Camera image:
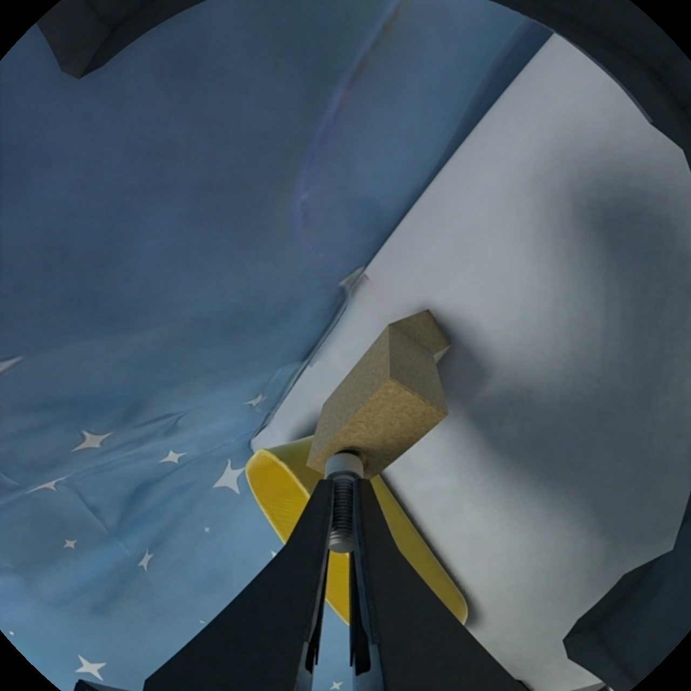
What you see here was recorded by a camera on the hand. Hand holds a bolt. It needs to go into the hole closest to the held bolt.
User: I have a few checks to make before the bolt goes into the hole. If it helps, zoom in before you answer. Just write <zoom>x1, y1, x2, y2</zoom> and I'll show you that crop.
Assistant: <zoom>260, 390, 460, 590</zoom>
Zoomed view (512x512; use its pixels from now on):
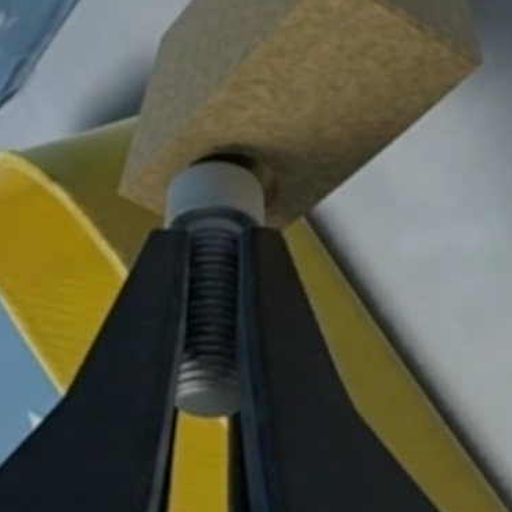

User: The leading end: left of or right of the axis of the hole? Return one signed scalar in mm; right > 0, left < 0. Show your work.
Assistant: Leading end at (215, 190), hole at (231, 185)
Gap along the axis ≈ 3.8 mm
Pushed straight in, it lands at (218, 170)
Its miss has a component of 14.3 px left
Scale that way ≈ 7.09 px/mm
Offset = 14.3 / 7.09 = 2.0 mm
Answer: -2.0

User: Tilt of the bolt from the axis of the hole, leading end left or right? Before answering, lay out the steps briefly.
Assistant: Leading end at (215, 190)
30 mm back along its center line: (209, 384)
If it were straight, that would be at (184, 382)
The difference has a component of 24.8 px right
At about 9.0 px/mm, that's 24.8 / 9.0 = 2.8 mm
Its back end leans asin(2.8 / 30) = 5° that way, so its leading end points left
Answer: Left

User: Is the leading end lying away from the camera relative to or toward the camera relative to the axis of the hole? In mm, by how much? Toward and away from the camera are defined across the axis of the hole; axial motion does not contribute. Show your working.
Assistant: Leading end at (215, 190), hole at (231, 185)
Gap along the axis ≈ 3.8 mm
Pushed straight in, it lands at (218, 170)
Its miss has a component of 12.6 px toward the camera
Scale that way ≈ 4.57 px/mm
Offset = 12.6 / 4.57 = 2.8 mm
Answer: 2.8 mm toward

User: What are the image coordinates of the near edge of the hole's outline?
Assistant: (236, 153)

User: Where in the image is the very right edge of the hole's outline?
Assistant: (279, 191)

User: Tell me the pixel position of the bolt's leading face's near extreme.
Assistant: (219, 159)

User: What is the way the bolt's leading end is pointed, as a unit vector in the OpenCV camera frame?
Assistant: [0.02, -0.46, 0.89]

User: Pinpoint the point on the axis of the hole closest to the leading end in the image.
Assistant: (228, 205)

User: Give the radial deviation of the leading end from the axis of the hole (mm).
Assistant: 3.4
